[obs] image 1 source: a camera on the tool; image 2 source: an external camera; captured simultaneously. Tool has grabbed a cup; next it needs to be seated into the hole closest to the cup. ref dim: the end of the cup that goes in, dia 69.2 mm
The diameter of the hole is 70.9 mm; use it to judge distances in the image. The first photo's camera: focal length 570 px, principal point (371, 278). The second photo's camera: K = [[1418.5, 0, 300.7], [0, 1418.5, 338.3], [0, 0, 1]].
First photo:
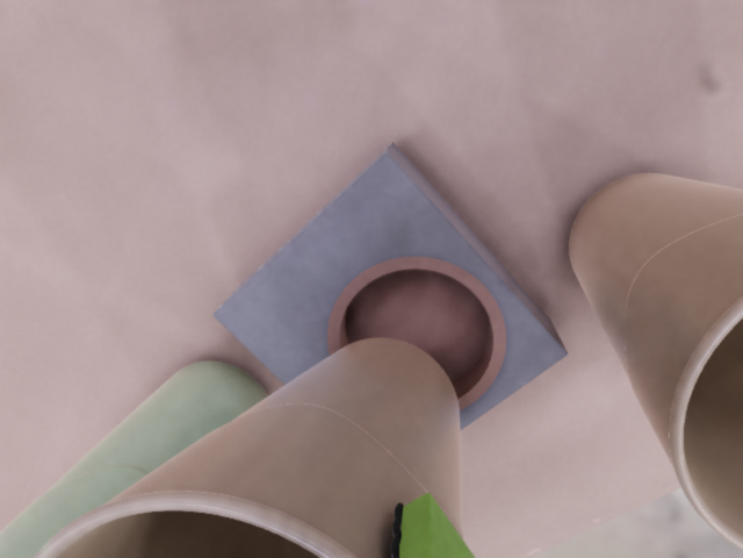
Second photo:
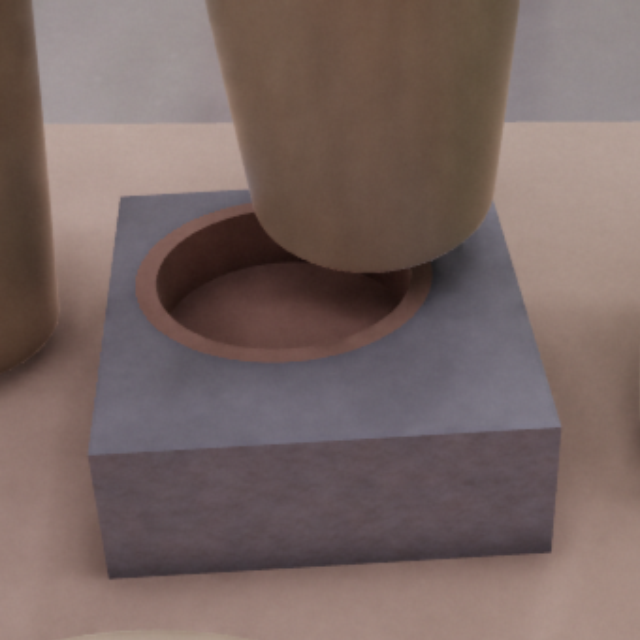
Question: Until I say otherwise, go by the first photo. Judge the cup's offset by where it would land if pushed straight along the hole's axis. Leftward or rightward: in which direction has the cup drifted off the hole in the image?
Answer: Leftward

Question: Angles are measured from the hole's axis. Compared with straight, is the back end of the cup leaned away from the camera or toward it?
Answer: Toward the camera

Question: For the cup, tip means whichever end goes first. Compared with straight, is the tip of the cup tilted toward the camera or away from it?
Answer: The tip is tilted 10.1° away from the camera.

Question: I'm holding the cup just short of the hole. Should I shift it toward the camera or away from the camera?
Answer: I should shift it toward the camera.

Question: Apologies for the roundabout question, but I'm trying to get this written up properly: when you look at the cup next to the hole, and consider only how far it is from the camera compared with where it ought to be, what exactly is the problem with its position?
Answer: It's too far from the camera

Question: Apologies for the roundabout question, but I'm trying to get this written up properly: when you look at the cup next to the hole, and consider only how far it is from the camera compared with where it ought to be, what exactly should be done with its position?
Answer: Move it closer to the camera

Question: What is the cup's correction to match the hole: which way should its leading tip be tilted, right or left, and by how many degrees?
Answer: Left, 7.5 degrees

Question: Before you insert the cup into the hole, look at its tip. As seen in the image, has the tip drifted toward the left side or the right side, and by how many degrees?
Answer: The right side, 7.5 degrees

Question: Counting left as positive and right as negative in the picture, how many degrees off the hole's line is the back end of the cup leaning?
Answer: 7.5°
